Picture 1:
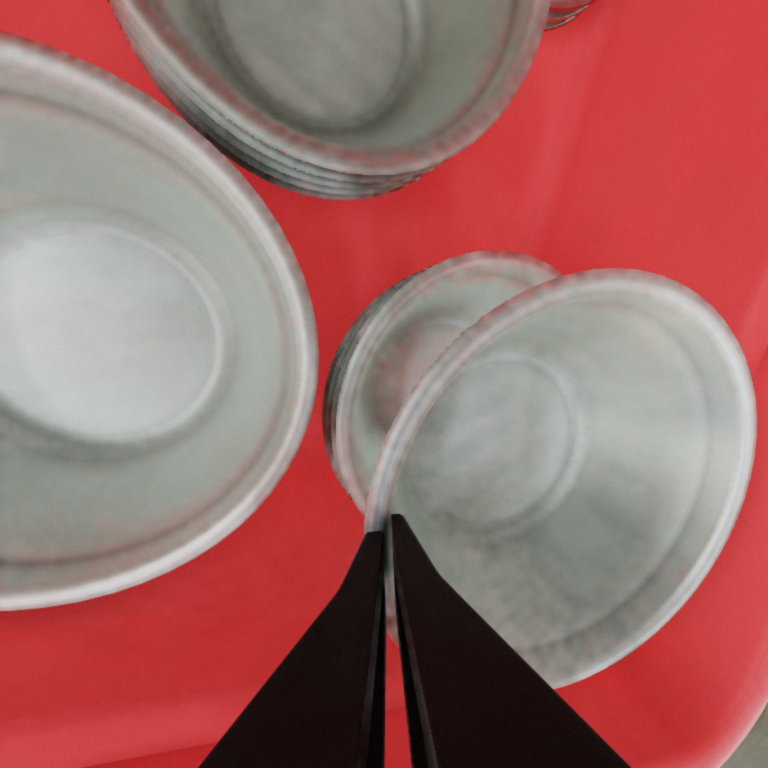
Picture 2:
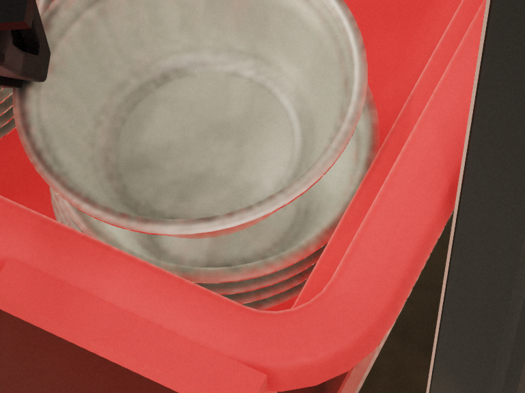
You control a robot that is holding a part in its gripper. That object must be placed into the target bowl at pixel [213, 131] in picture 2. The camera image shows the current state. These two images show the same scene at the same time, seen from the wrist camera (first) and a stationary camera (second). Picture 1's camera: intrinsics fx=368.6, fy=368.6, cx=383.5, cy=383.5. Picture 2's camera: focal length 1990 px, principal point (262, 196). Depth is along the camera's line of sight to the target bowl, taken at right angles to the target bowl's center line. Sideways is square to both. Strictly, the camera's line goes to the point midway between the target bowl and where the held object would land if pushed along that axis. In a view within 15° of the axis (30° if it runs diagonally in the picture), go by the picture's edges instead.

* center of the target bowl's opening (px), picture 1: (490, 414)
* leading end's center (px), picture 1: (495, 444)
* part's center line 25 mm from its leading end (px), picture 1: (529, 467)
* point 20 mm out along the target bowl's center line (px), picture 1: (519, 429)
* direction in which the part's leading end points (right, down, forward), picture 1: [-0.26, -0.22, 0.94]
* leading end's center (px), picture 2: (204, 147)
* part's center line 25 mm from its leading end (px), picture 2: (197, 116)
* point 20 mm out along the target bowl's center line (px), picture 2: (211, 107)
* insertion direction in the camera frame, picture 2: [0.01, 0.48, 0.87]
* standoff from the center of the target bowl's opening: 6.0 mm
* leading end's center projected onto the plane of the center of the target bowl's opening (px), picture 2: (205, 154)
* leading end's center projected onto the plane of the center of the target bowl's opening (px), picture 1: (487, 439)
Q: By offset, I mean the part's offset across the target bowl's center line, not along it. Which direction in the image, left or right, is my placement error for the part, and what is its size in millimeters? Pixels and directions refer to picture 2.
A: Left, 4.2 mm
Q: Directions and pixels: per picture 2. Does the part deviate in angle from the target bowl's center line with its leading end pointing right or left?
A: right
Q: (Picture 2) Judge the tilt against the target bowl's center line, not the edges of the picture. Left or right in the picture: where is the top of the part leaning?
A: Left
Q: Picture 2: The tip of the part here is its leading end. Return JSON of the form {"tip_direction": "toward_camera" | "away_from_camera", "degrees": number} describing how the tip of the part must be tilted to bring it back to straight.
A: {"tip_direction": "away_from_camera", "degrees": 2.0}
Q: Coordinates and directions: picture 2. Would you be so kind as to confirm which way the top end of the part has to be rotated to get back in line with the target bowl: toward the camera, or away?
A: Toward
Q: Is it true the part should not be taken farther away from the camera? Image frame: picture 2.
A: No
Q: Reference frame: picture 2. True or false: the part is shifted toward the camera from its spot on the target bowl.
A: True
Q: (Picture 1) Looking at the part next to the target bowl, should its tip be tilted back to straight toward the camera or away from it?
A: Its tip should be tilted back toward the camera.
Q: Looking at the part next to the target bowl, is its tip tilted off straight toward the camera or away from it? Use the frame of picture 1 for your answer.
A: Its tip is tilted off away from the camera.
